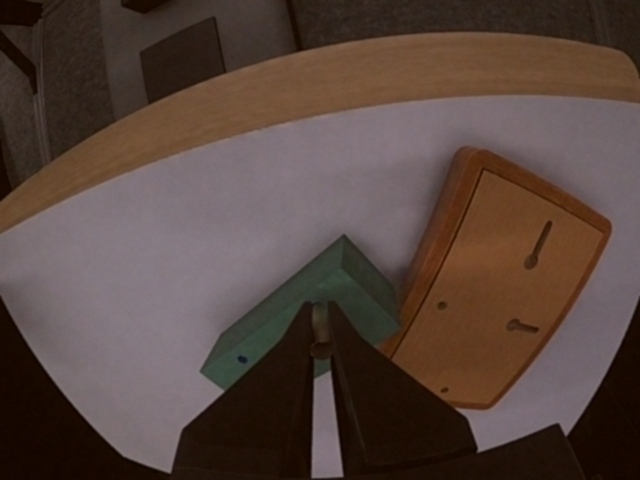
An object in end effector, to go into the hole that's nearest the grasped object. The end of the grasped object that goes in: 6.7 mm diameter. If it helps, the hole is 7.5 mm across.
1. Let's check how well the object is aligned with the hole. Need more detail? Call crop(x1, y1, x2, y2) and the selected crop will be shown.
crop(280, 270, 380, 370)
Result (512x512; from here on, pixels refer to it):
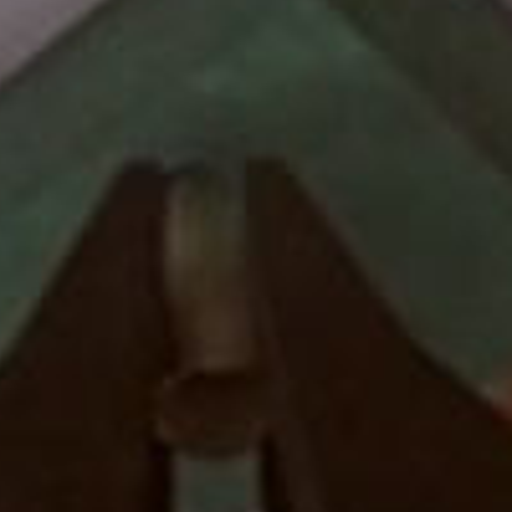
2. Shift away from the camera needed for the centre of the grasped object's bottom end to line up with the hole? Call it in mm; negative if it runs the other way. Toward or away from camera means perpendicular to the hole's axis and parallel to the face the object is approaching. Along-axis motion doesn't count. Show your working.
Leading end at [198, 193], hole at [194, 197]
Gap along the axis ≈ 1.7 mm
Pushed straight in, it lands at [201, 182]
Its miss has a component of 16.0 px closer to the camera
Scale that way ≈ 8.79 px/mm
Offset = 16.0 / 8.79 = 1.8 mm
Answer: 1.8
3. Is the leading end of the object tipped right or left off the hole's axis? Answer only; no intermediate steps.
Left
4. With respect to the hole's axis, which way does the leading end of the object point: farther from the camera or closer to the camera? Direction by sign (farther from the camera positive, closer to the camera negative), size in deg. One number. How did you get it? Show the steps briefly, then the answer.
Leading end at [198, 193]
30 mm back along its center line: [209, 341]
If it were straight, that would be at [153, 425]
The difference has a component of 81.1 px closer to the camera
At about 9.81 px/mm, that's 81.1 / 9.81 = 8.3 mm
Its back end leans asin(8.3 / 30) = 16° that way, so its leading end points farther from the camera
Answer: 16
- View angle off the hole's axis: 37°
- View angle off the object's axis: 21°
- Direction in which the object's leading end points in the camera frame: [-0.03, -0.13, 0.99]
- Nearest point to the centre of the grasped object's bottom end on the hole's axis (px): [191, 208]
